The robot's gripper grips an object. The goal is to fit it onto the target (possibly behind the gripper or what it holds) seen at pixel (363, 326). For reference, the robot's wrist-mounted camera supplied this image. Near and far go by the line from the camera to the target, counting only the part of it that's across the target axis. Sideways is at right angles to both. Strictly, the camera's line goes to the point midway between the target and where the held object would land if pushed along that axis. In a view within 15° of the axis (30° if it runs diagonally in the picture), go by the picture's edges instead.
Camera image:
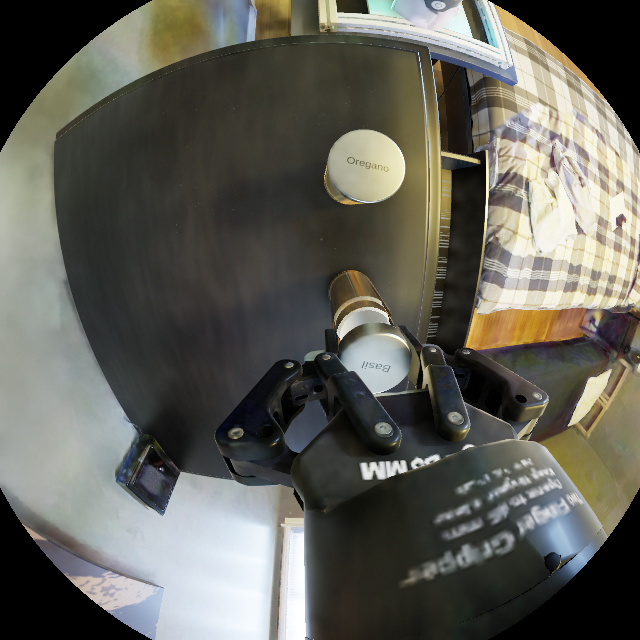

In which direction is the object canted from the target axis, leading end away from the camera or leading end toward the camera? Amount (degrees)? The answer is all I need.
1° toward
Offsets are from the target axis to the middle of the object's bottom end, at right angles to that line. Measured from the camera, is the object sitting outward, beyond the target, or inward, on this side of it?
Outward
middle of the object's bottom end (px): (371, 353)
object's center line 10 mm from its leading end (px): (374, 362)
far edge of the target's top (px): (371, 349)
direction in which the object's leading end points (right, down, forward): [-0.01, -0.45, 0.89]
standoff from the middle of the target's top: 29 mm
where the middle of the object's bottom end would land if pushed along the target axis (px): (364, 331)
